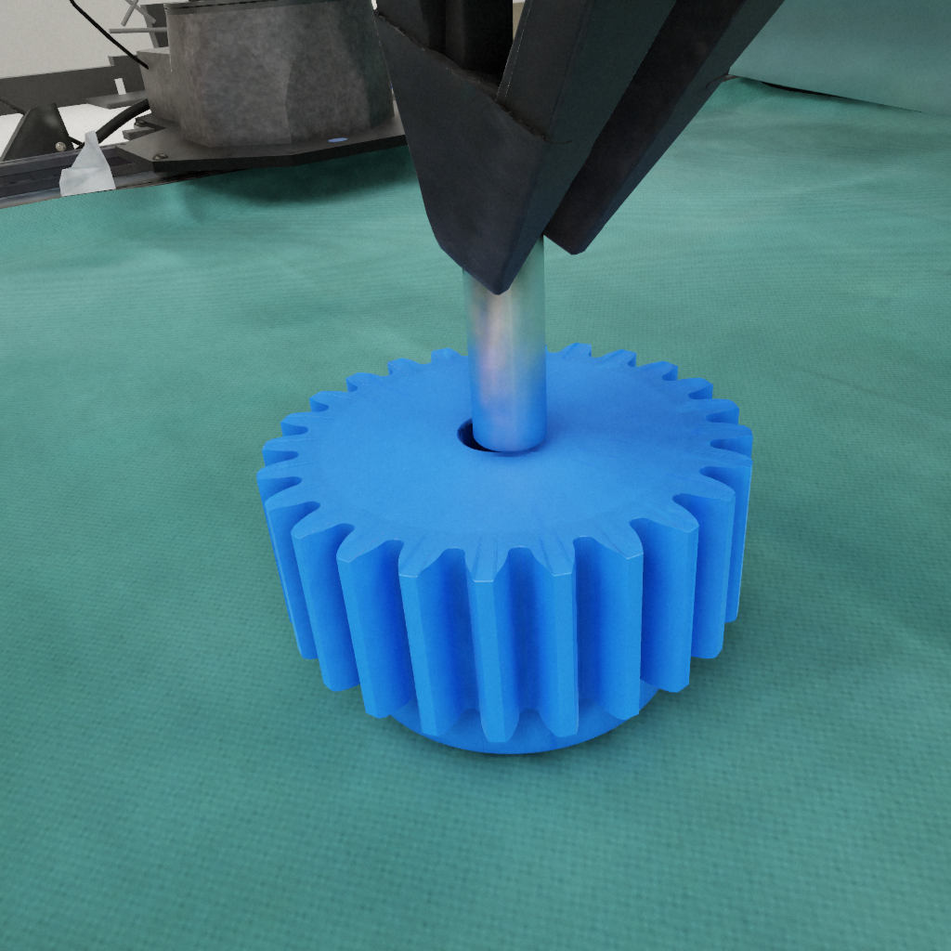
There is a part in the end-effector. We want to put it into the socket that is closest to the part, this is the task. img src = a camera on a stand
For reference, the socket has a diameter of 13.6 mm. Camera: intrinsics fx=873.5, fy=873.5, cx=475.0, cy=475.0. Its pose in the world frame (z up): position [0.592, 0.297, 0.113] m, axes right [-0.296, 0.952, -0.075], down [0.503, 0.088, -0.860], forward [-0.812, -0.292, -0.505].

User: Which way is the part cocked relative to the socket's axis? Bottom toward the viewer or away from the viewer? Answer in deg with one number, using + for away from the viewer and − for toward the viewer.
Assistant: 1
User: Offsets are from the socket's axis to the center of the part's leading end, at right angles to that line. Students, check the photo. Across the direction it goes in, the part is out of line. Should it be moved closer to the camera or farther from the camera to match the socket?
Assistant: Farther
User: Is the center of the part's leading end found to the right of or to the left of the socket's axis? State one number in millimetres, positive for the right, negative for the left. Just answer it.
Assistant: 1.5
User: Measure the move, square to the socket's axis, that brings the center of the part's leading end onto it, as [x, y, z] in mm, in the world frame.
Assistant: [-3.1, -2.5, 0.0]
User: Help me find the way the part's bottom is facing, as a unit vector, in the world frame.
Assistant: [-0.01, -0.02, -1.00]
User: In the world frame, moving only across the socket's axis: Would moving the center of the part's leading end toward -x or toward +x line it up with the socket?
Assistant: -x
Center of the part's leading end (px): (510, 435)
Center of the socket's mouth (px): (500, 430)
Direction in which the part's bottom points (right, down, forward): [0.06, 0.86, 0.52]
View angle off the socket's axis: 62°
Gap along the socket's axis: 0.9 mm
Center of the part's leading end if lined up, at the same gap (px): (500, 425)
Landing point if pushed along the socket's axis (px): (510, 440)
